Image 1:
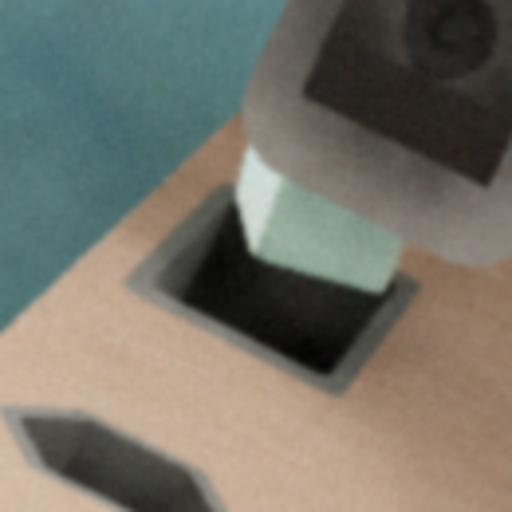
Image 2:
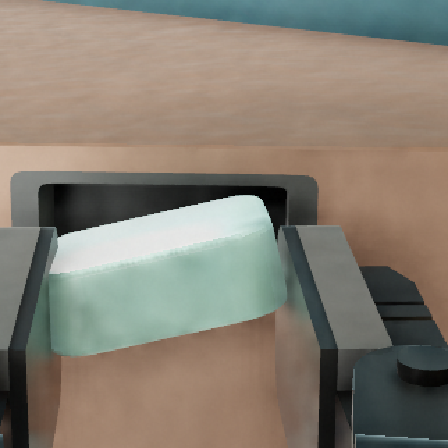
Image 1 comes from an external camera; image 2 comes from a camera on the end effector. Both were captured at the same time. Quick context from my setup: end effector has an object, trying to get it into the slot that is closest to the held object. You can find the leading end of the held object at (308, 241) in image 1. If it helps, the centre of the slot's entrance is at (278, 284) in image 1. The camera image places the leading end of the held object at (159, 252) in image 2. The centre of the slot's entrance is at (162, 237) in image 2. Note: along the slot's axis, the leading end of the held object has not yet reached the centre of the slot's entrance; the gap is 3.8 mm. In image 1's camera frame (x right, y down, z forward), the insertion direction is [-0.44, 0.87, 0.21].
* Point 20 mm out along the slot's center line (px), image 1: (399, 39)
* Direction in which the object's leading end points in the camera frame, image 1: [-0.30, 0.95, 0.14]
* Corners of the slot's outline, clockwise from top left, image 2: (37, 182), (289, 186), (287, 292), (40, 287)
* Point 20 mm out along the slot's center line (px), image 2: (150, 300)
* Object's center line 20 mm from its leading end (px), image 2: (159, 289)
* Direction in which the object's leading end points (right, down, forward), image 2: [0.03, -0.11, 0.99]
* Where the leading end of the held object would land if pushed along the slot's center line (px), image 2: (161, 241)
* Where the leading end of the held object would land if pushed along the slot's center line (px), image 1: (285, 288)
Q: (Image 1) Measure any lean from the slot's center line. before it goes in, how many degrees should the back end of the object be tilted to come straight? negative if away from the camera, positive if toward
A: +4°
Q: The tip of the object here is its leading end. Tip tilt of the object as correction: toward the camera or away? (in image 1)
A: As correction, the tip should be tilted 4° away from the camera.
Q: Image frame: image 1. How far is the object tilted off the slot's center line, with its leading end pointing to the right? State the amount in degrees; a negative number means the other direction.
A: +9
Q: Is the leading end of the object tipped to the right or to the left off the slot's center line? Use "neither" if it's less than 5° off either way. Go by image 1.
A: Right
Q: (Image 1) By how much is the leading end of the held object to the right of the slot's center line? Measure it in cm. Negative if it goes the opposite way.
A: +0.05
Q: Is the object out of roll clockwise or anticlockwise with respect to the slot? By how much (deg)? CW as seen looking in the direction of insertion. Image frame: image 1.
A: Anticlockwise, 13°
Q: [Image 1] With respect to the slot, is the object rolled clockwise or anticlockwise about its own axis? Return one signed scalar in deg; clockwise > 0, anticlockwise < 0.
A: -13
